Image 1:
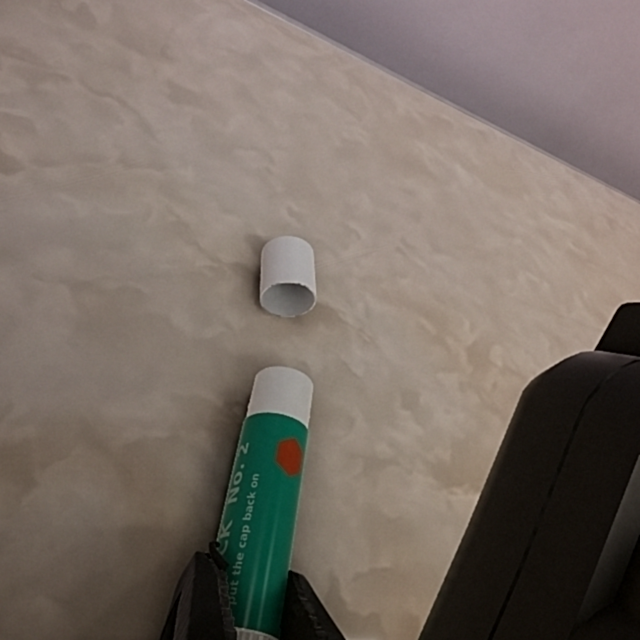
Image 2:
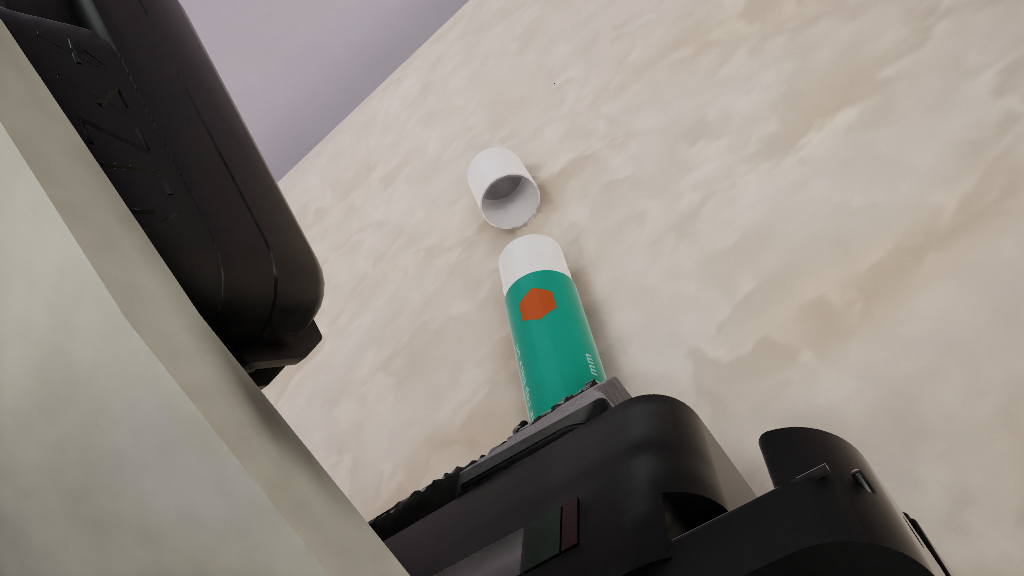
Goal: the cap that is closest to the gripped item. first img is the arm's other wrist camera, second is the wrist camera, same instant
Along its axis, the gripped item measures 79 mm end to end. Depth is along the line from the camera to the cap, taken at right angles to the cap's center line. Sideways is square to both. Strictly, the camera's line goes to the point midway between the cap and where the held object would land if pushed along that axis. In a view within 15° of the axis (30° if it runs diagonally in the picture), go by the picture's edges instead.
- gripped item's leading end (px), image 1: (284, 382)
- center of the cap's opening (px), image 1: (288, 299)
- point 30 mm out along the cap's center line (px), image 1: (289, 374)
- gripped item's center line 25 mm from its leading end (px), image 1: (270, 458)
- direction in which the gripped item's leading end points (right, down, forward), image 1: [0.11, -0.77, 0.63]
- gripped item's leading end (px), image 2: (530, 259)
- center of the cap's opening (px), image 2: (510, 201)
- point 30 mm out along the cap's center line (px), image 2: (536, 249)
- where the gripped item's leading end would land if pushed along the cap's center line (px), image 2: (501, 203)
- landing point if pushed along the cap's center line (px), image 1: (283, 295)

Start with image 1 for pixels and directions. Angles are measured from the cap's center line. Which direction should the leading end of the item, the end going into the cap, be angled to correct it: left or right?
left

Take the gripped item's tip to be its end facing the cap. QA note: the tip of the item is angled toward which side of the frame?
Right

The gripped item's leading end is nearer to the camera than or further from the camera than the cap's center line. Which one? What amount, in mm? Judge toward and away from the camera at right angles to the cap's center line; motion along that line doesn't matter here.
2.5 mm nearer

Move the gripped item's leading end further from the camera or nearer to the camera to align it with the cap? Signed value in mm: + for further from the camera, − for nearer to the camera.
2.5

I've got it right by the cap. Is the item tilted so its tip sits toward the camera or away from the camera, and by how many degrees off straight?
Tip away from the camera, 2°

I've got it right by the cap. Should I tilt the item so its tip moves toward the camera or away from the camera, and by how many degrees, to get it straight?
Tip toward the camera, 2°
